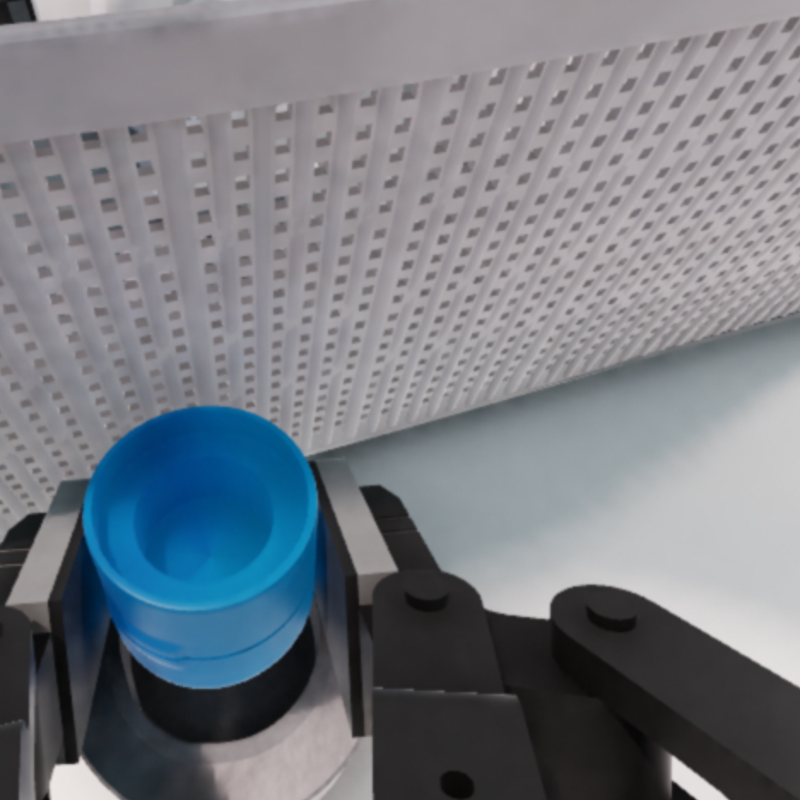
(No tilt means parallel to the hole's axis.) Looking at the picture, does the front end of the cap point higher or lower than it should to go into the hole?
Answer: lower
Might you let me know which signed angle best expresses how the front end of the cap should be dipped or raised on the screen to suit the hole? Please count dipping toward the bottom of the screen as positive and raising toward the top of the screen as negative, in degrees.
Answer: -12°
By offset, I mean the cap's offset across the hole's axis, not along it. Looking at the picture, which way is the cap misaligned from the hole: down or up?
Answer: Up
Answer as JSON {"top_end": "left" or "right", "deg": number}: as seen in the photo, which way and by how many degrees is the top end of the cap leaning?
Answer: {"top_end": "left", "deg": 2}
